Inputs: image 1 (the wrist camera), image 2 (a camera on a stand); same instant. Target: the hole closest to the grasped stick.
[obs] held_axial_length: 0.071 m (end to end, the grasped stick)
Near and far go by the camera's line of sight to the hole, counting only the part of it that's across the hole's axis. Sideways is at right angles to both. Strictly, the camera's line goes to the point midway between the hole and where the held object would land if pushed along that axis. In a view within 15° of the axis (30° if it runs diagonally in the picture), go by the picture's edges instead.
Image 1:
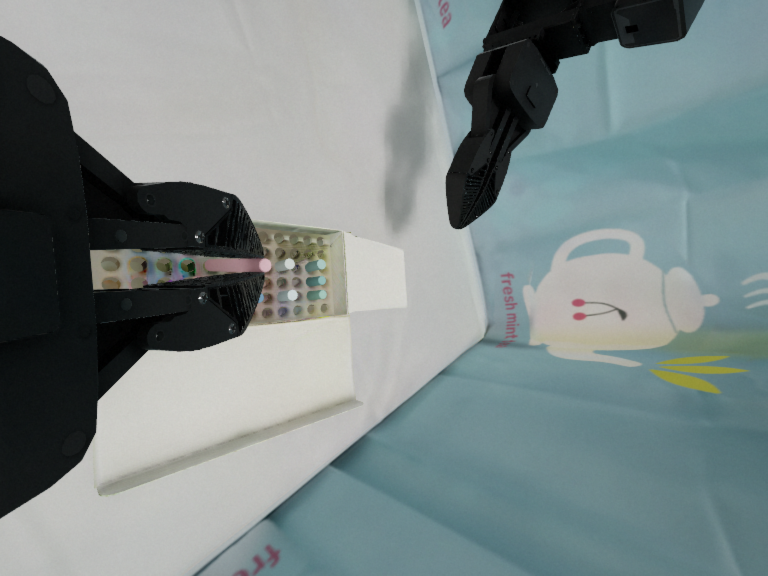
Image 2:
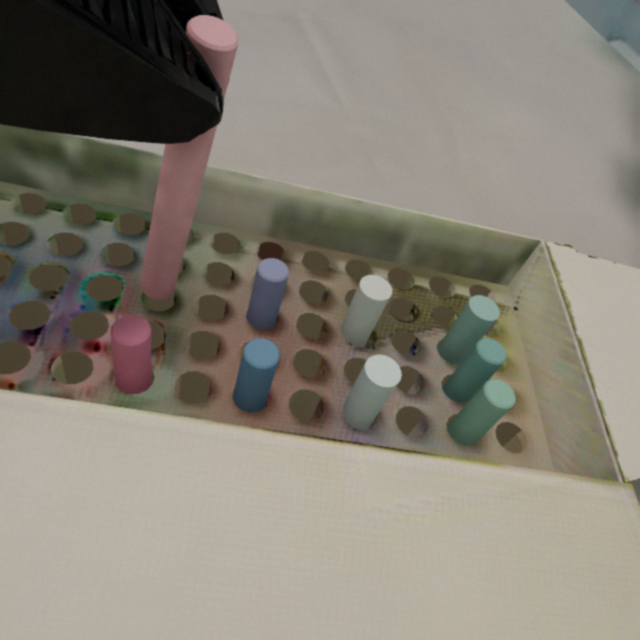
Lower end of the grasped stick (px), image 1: (211,265)
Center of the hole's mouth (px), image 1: (209,266)
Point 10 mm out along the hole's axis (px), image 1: (213,264)
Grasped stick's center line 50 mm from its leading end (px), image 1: (247,265)
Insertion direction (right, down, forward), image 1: [-0.69, 0.07, 0.72]
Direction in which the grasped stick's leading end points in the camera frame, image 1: [-0.78, -0.04, 0.62]
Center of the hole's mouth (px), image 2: (158,297)
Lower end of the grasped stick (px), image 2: (157,285)
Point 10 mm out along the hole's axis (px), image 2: (159,271)
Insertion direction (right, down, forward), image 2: [-0.24, 0.61, 0.75]
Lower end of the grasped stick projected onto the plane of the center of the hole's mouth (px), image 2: (157,297)
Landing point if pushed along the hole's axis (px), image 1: (209,266)
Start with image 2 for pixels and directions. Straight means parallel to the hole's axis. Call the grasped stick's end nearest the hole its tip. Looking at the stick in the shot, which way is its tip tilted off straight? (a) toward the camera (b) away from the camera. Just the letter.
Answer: b
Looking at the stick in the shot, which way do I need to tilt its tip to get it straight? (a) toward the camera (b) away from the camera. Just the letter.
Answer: a
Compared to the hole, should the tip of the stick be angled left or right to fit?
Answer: Right.
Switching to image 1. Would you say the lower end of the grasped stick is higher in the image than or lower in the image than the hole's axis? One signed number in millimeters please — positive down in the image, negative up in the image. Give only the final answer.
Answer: -0.2
